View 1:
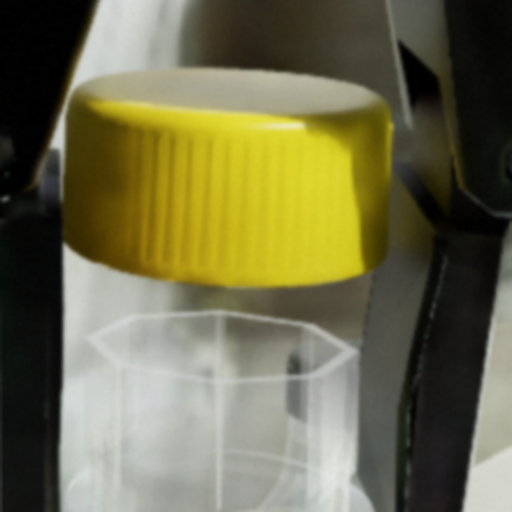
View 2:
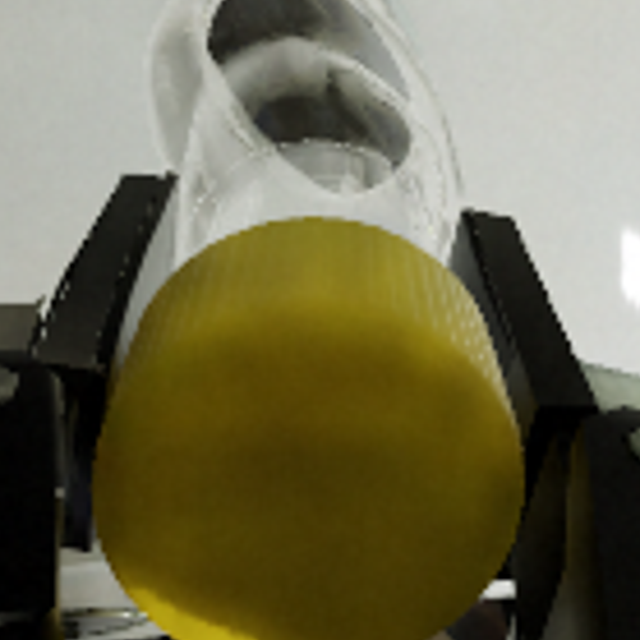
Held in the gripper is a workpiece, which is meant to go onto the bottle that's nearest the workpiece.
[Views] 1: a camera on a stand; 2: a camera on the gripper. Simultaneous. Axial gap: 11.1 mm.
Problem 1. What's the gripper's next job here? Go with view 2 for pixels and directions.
Swing the workpiece's rear end 4 deg to the near side, pivoting on its leading end. Then guide it straight on.
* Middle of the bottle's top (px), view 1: [219, 343]
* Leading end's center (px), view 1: [220, 242]
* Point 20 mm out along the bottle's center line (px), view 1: [222, 161]
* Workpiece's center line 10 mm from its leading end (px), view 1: [224, 152]
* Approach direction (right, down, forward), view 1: [0.00, 1.00, 0.09]
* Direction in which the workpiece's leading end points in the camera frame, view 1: [-0.01, 0.99, 0.15]
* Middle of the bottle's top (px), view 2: [311, 336]
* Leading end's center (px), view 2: [312, 384]
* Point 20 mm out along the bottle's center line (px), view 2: [309, 448]
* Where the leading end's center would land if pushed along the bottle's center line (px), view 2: [313, 329]
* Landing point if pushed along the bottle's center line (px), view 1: [219, 341]
